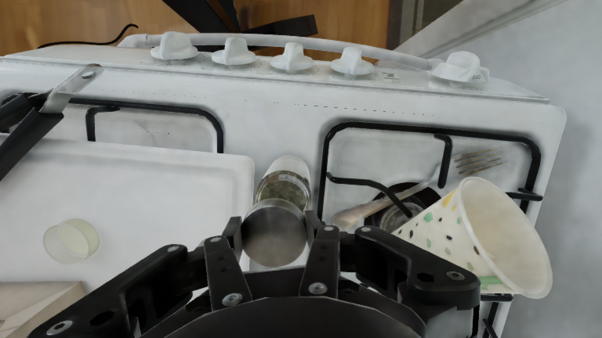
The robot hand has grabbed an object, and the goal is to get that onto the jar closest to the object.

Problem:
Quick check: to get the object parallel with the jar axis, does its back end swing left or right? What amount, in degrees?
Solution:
Right, 1 deg
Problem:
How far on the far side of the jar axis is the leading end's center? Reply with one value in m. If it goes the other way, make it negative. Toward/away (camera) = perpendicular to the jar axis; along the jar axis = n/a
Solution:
0.0172
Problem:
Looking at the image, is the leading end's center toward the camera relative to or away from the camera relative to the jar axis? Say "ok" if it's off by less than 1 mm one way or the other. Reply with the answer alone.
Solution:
Away
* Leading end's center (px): (275, 228)
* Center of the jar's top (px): (282, 204)
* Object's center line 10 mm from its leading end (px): (273, 235)
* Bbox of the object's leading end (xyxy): [243, 197, 307, 257]
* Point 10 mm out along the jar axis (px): (280, 209)
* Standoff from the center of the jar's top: 0.0038 m
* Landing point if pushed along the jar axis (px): (276, 226)
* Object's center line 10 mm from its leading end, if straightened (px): (273, 235)
